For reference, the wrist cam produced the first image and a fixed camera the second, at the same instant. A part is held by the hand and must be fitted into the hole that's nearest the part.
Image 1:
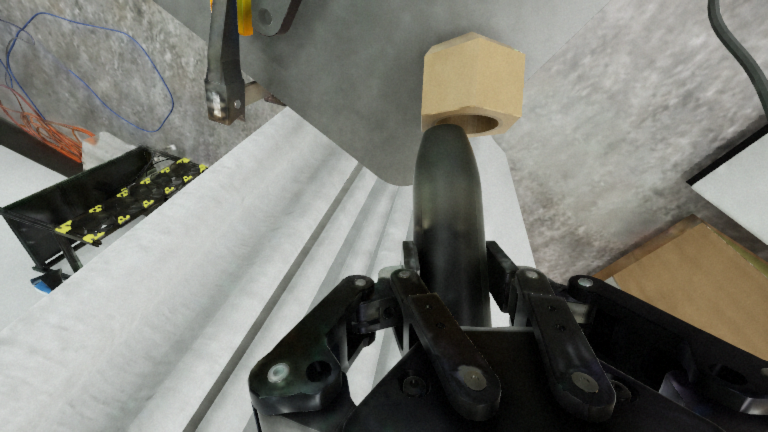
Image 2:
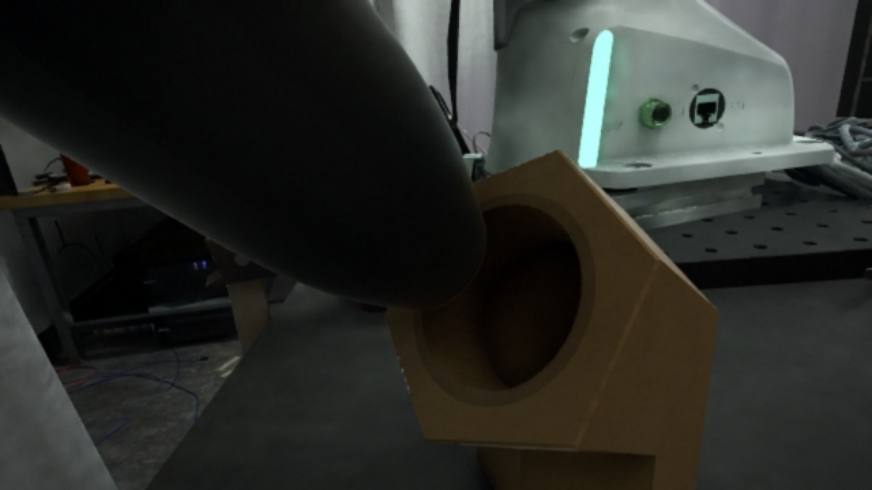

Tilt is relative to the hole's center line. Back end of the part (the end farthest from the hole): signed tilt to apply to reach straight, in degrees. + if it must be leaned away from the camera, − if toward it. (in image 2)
5°

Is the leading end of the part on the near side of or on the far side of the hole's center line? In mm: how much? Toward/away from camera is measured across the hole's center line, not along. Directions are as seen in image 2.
13.2 mm to the far side

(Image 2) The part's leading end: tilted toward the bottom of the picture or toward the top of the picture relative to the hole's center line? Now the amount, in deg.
12° down
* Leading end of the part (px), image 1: [443, 132]
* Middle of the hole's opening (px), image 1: [466, 125]
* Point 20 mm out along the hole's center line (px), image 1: [464, 158]
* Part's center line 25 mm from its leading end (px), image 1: [445, 172]
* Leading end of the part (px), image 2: [434, 257]
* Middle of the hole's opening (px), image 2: [491, 292]
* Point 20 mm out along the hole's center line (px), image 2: [419, 261]
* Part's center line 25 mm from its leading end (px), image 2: [357, 187]
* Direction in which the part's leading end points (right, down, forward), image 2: [0.51, 0.49, 0.71]
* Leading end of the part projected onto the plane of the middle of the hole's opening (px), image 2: [450, 265]
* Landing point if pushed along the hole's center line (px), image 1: [443, 124]

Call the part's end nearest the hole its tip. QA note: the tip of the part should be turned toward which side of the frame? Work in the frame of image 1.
Right

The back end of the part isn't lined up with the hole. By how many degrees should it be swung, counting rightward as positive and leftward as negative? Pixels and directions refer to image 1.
-6°
